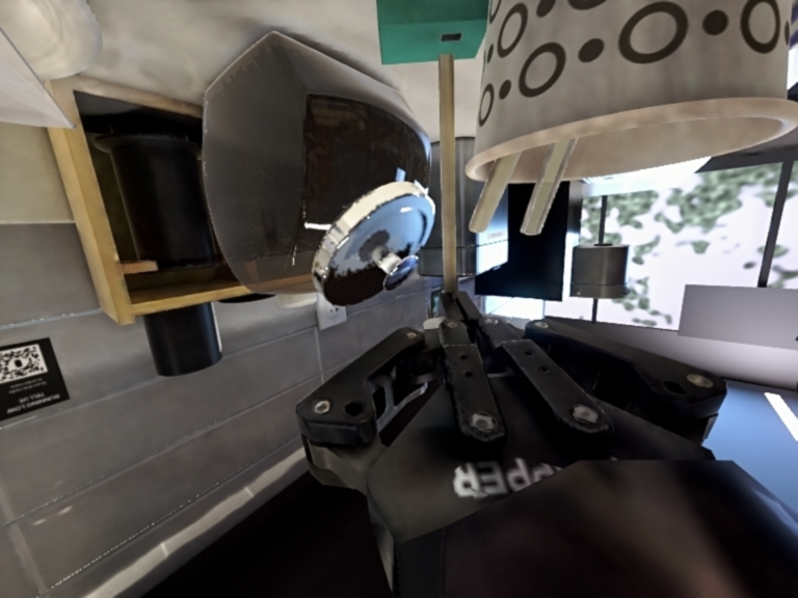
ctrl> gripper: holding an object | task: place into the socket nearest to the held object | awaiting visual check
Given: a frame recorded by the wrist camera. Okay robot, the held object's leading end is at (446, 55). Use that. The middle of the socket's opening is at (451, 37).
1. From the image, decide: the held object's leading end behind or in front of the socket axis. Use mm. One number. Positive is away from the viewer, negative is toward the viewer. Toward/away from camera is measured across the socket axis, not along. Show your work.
Leading end at (446, 55), socket at (451, 37)
Gap along the axis ≈ 8.8 mm
Pushed straight in, it lands at (445, 34)
Its miss has a component of 4.1 px toward the viewer
Scale that way ≈ 1.28 px/mm
Offset = 4.1 / 1.28 = 3.2 mm
Final answer: -3.2
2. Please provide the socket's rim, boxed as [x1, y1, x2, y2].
[440, 33, 462, 41]
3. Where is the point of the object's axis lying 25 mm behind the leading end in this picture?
(447, 112)
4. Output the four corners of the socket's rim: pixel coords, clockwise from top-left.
(442, 34), (462, 33), (460, 40), (440, 41)
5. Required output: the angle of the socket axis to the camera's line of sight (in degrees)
62°
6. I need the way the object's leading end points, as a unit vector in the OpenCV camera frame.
[-0.06, -0.97, -0.22]
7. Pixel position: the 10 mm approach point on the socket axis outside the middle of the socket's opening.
(451, 60)
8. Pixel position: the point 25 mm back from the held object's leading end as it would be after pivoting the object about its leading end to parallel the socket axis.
(447, 112)
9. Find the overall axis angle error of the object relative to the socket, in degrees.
0°
